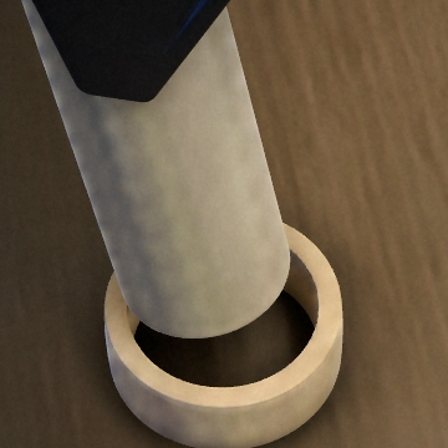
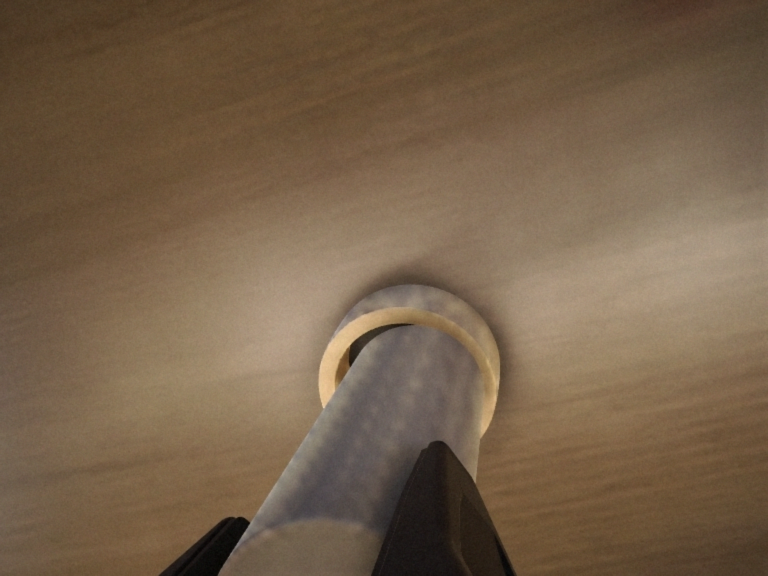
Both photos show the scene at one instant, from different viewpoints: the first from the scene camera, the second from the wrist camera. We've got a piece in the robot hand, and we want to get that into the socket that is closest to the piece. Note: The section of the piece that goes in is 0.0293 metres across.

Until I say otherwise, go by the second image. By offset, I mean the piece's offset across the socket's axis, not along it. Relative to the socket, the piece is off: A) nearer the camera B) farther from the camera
A
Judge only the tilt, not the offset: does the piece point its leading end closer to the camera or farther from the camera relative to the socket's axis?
Farther
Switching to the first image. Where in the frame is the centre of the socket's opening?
(223, 305)
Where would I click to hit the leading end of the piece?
(205, 270)
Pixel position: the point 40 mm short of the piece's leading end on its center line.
(161, 118)
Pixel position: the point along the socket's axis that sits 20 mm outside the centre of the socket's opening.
(219, 238)
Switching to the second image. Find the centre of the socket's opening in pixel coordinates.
(405, 391)
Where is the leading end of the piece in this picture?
(416, 389)
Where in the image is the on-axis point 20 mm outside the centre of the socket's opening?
(390, 436)
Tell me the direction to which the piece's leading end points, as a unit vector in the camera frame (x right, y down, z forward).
[0.14, -0.20, 0.97]
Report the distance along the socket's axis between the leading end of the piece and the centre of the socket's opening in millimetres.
5.2 mm
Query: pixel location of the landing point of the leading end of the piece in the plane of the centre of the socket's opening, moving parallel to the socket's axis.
(419, 378)
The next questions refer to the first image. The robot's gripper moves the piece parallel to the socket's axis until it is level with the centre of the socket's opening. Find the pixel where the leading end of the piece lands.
(206, 287)
